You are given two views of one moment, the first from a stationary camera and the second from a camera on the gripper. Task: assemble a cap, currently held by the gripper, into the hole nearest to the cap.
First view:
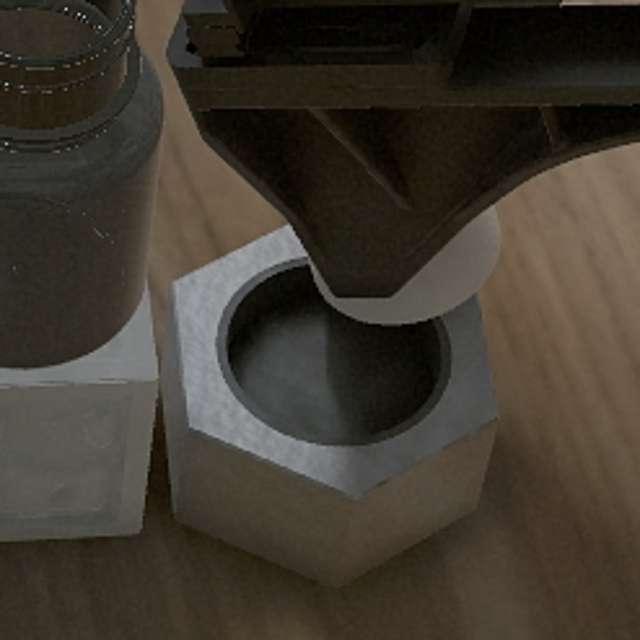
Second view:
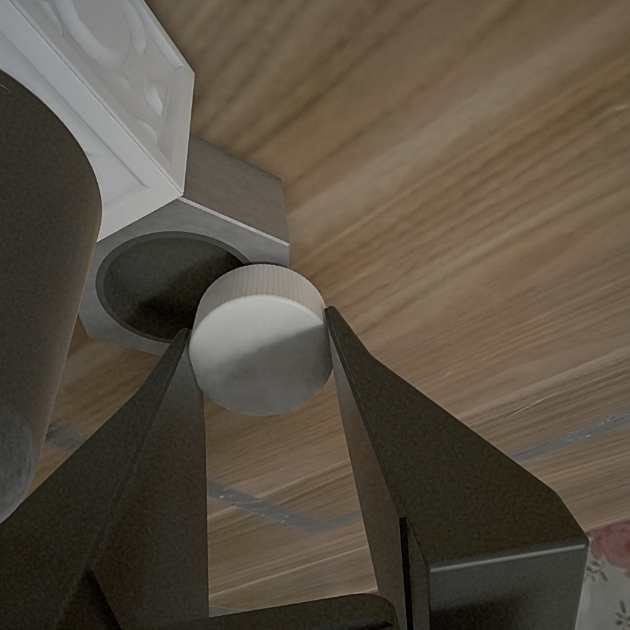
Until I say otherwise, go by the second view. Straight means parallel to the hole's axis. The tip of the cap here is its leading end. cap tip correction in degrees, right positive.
-4

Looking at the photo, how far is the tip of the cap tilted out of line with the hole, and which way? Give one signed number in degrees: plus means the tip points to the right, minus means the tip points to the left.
4°

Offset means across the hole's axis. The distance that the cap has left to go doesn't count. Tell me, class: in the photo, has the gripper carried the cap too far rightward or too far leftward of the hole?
It has carried it too far rightward.

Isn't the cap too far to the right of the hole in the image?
Yes

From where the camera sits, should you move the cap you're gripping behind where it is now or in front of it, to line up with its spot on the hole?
In front

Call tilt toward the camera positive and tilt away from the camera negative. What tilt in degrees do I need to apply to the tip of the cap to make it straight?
+19°
